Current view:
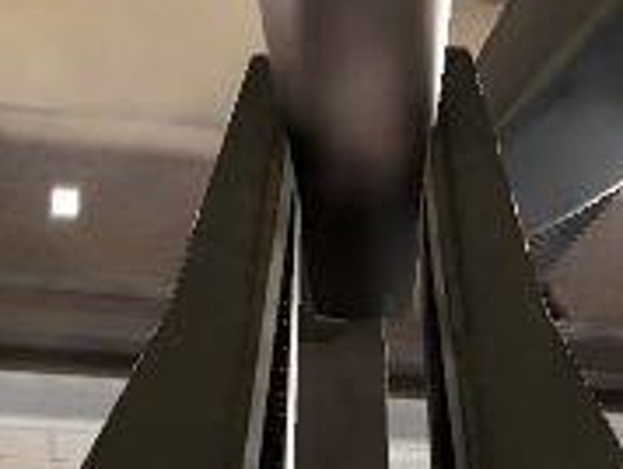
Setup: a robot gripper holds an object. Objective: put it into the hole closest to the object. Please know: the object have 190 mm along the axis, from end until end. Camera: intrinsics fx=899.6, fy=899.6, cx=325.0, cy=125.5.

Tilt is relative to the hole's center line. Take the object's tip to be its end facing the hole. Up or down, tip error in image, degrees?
Down 8°

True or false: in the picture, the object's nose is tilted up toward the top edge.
False

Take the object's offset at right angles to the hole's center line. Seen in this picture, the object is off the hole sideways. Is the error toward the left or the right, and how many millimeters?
Toward the right, 9.7 mm

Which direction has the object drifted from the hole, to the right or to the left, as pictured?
It has drifted to the right.

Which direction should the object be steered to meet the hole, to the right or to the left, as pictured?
It should be steered to the left.

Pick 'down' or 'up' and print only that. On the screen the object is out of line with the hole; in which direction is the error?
up

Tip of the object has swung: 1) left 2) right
2

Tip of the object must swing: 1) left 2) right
1
